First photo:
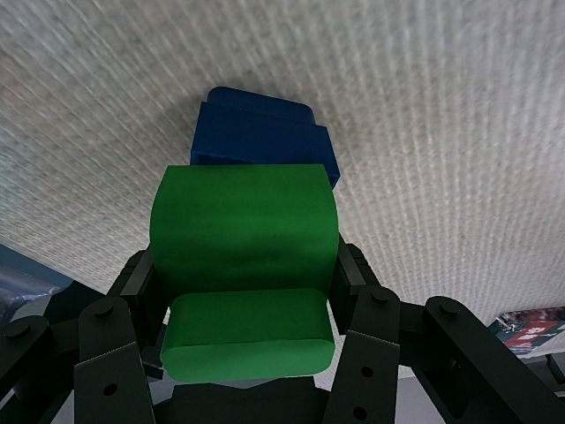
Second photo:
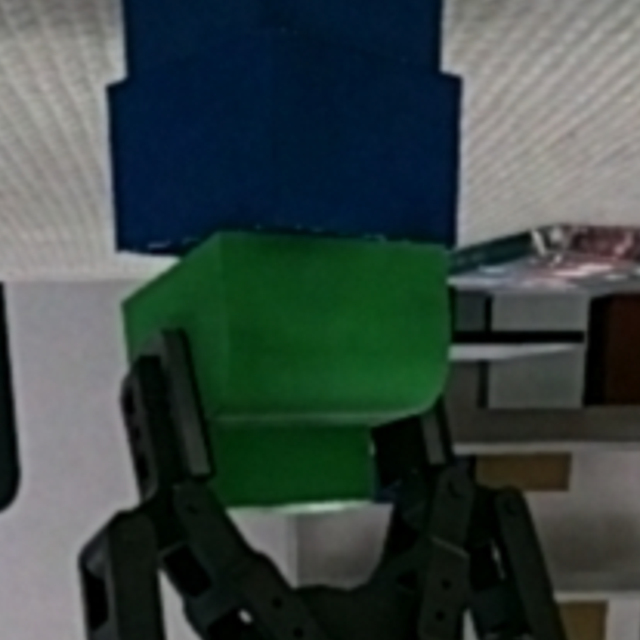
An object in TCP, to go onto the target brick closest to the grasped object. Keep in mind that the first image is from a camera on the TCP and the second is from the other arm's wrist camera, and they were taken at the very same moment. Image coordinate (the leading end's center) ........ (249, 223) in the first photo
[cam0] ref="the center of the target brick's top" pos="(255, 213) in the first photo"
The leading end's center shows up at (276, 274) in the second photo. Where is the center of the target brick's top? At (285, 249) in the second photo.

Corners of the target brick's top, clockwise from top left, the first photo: (191, 149), (340, 175), (297, 255), (185, 244)
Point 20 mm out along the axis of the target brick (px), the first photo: (255, 247)
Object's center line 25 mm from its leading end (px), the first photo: (249, 263)
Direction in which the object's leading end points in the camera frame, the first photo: [-0.08, -0.63, 0.77]
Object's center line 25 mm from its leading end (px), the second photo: (286, 377)
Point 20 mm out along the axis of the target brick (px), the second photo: (286, 334)
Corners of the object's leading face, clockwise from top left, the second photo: (119, 302), (219, 230), (447, 244), (319, 308)
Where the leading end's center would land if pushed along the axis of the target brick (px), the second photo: (276, 249)
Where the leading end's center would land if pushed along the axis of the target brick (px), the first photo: (249, 213)

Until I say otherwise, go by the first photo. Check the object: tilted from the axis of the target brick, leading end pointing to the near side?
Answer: No

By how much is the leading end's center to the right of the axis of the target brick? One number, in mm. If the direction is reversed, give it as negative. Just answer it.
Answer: -3

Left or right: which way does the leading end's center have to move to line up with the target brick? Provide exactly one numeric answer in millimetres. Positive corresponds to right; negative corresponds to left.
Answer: 3

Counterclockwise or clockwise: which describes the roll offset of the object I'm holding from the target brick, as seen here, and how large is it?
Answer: Counterclockwise, 13°.

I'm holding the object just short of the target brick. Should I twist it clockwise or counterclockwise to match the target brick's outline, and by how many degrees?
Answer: Clockwise, 13 degrees.

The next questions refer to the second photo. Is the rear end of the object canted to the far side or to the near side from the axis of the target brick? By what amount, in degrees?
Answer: Near side, 8°

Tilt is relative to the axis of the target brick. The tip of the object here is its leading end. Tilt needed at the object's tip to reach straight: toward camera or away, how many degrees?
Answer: Toward, 8°
